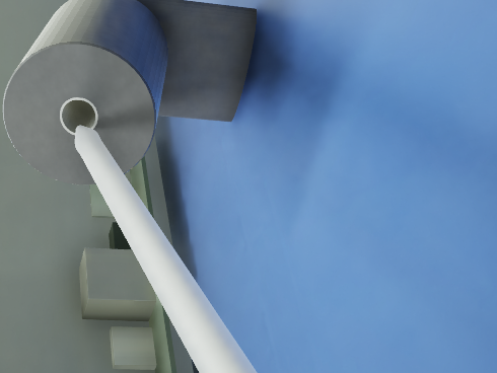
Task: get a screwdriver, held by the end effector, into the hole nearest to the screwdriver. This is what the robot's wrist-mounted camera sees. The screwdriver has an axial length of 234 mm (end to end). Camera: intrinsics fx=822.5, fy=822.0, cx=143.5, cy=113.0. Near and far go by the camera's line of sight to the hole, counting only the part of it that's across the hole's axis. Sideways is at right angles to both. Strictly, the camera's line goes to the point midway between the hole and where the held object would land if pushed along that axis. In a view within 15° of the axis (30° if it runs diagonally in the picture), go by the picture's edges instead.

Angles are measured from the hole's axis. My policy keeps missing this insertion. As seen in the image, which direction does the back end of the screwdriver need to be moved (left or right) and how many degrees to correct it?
Left, 13 degrees
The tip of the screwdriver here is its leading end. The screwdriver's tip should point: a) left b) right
b
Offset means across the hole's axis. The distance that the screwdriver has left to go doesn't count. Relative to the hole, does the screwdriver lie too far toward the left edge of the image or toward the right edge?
It lies too far toward the right edge.
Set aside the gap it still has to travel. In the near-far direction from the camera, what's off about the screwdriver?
It's too far from the camera.
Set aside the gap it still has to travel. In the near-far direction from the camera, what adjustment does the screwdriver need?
Move it nearer the camera.
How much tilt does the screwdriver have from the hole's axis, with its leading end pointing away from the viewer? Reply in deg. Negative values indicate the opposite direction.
14
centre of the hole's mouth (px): (78, 116)
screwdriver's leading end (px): (80, 129)
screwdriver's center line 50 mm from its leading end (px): (121, 206)
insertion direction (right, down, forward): [0.08, -0.38, 0.92]
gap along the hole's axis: 2.4 mm
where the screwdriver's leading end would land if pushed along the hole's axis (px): (81, 125)
